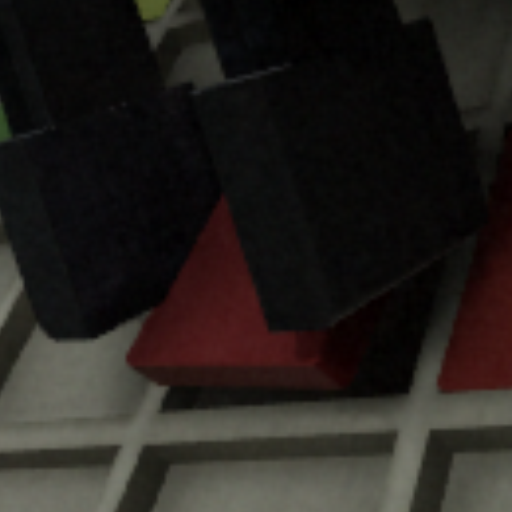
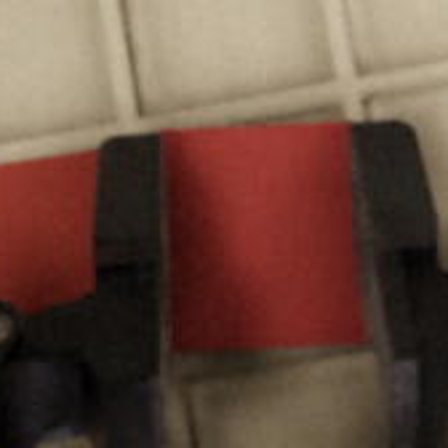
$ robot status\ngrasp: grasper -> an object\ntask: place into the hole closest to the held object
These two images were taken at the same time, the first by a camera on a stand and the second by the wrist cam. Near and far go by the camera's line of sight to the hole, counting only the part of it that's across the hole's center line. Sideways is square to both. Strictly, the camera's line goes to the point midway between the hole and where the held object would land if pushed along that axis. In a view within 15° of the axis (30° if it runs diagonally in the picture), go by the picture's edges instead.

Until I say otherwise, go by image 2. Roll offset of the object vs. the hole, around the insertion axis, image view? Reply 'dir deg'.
cw 8.3
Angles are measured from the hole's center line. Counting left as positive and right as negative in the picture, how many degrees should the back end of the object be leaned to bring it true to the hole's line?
6.9°
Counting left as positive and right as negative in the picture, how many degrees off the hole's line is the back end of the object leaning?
-6.9°
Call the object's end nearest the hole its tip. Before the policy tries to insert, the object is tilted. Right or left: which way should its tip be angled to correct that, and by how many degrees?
Right, 6.9 degrees
